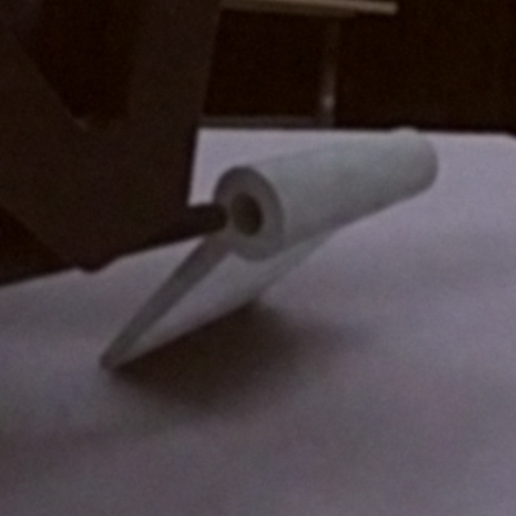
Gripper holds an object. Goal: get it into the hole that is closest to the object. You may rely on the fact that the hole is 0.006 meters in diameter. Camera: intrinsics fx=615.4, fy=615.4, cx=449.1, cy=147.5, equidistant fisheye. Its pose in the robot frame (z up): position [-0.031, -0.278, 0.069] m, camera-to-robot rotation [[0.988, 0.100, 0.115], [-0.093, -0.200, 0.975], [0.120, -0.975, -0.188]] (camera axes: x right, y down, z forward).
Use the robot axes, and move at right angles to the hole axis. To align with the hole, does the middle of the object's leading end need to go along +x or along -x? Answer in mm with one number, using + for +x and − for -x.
0.2
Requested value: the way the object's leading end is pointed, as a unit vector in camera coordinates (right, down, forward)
[0.48, -0.07, 0.87]
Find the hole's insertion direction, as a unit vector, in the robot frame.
[0.49, 0.87, 0.00]
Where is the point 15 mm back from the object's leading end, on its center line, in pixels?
[126, 235]
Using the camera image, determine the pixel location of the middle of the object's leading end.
[224, 215]
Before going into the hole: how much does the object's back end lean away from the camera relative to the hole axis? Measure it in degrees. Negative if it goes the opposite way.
4
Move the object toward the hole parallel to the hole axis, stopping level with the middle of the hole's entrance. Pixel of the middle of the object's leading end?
[245, 209]
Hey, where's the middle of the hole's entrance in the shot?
[246, 214]
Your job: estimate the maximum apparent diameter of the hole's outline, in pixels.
45
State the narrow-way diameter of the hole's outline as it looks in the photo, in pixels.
31
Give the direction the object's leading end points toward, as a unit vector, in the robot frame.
[0.57, 0.82, -0.04]
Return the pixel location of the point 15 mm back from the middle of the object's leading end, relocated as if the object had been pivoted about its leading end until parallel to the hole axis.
[134, 243]
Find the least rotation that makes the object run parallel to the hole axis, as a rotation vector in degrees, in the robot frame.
[2, -1, 6]
